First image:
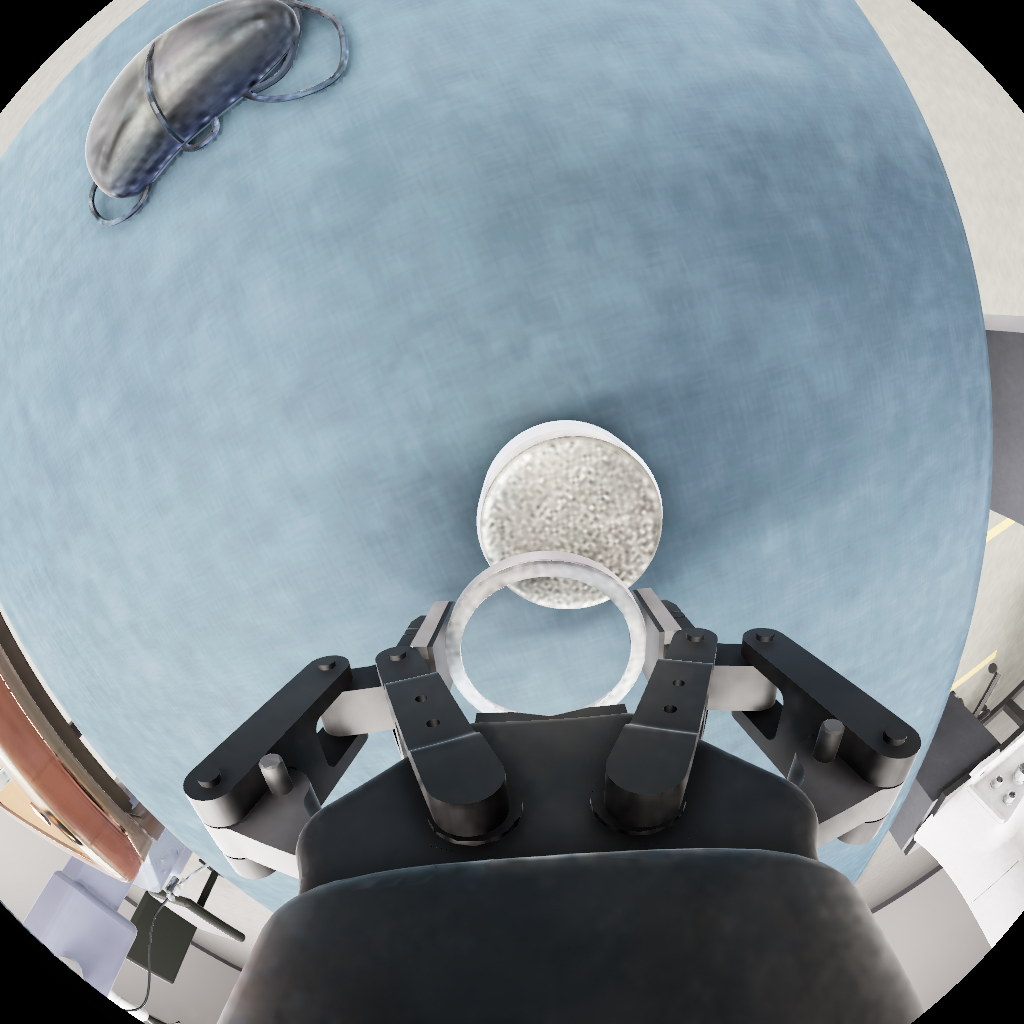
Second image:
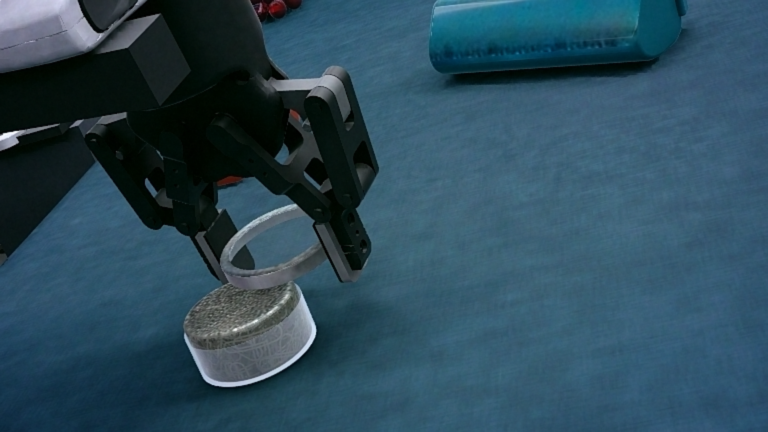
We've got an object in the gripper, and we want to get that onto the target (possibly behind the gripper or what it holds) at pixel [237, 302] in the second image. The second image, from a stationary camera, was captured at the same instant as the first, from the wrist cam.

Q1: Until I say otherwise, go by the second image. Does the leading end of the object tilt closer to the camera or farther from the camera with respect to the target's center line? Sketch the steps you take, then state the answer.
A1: Leading end at (284, 250)
10 mm back along its center line: (277, 233)
If it were straight, that would be at (277, 232)
The difference has a component of 0.6 px closer to the camera
At about 0.77 px/mm, that's 0.6 / 0.77 = 0.8 mm
Its back end leans asin(0.8 / 10) = 5° that way, so its leading end points farther from the camera
So: Farther

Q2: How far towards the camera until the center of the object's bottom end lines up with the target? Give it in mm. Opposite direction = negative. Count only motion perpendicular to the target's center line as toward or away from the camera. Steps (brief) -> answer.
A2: The second image: leading end at (284, 250), target at (237, 302)
The first image: leading end at (545, 642), target at (573, 530)
Let g be the gap along the axis, d the offset away from the second image's camera, and s the offset to the right in the second image
s ≈ 30.5 mm
In the second image it looks 13.9 mm out along the axis: 0.91 g + 0.41 d - 0.01 s = 13.9
In the first image it looks 31.3 mm out along the axis: 0.38 g + 0.84 d + 0.39 s = 31.3
Solving: g = 6.5 mm, d = 20.1 mm
So: 20.1

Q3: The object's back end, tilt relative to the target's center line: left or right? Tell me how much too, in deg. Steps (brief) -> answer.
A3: Leading end at (284, 250)
10 mm back along its center line: (277, 233)
If it were straight, that would be at (277, 232)
The difference has a component of 0.9 px left
At about 2.07 px/mm, that's 0.9 / 2.07 = 0.4 mm
Its back end leans asin(0.4 / 10) = 2° that way, so its leading end points right
So: 2 degrees left
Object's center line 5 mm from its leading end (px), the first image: (546, 650)
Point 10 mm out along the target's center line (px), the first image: (578, 543)
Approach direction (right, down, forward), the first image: [0.01, -0.32, 0.95]
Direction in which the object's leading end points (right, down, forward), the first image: [0.03, -0.24, 0.97]
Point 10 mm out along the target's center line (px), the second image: (229, 285)
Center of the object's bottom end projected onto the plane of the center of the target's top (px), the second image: (289, 261)
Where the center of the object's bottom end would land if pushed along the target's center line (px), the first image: (544, 631)

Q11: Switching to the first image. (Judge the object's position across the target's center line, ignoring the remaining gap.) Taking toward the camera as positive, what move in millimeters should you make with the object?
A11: 33.6 mm

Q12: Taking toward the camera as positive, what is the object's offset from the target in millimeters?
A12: -33.6 mm
